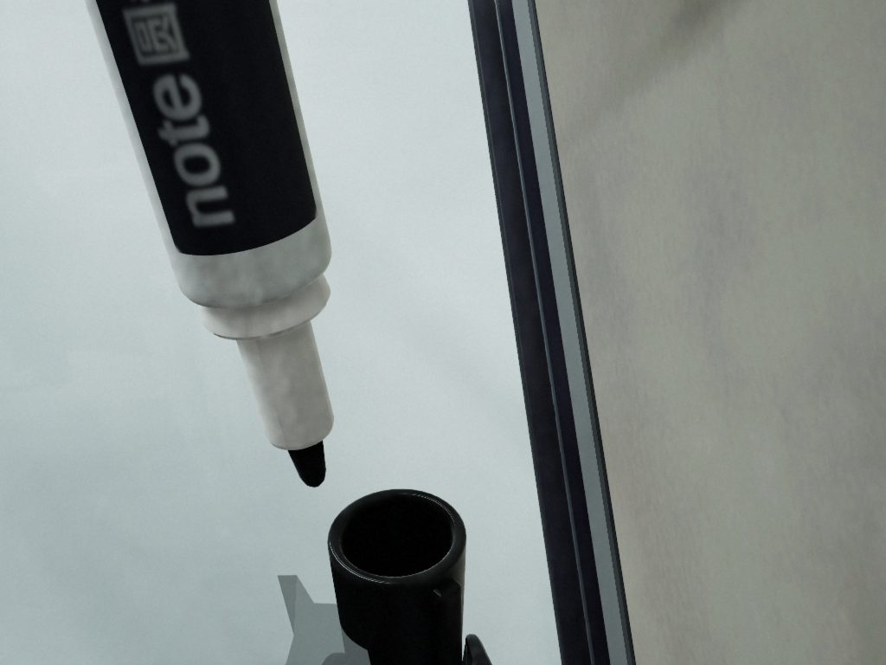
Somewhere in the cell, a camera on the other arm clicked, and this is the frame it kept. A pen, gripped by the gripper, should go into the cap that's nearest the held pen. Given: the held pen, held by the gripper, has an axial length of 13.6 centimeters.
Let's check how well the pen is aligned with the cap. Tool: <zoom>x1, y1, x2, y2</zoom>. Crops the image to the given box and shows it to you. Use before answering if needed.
<zoom>110, 180, 580, 650</zoom>
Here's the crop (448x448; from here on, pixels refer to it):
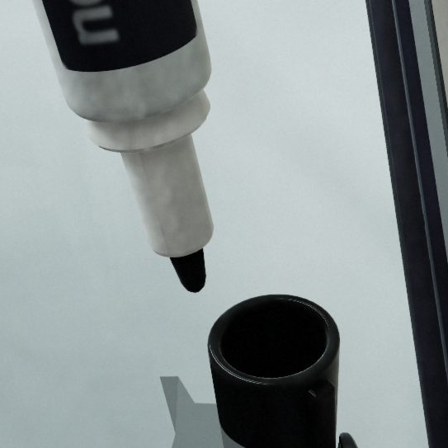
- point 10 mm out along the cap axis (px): [270, 262]
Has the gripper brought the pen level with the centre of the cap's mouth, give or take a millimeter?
yes
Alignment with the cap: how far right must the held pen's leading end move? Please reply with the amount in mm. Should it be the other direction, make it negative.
8
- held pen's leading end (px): [196, 290]
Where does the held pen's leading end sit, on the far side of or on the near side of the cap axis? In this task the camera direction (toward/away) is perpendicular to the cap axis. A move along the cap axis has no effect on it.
far side
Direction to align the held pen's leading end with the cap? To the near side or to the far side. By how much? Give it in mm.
near side, 9 mm
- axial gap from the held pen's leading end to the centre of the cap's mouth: 0 mm
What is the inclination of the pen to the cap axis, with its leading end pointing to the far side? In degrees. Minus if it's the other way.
-2
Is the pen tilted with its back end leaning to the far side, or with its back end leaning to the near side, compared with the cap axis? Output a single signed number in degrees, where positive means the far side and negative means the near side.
2
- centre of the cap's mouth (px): [273, 336]
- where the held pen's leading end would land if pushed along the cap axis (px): [196, 290]
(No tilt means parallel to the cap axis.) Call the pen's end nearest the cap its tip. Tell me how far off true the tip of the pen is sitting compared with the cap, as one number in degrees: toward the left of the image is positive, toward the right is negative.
-8°
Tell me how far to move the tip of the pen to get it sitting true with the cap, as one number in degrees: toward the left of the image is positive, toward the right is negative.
8°
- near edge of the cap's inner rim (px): [278, 375]
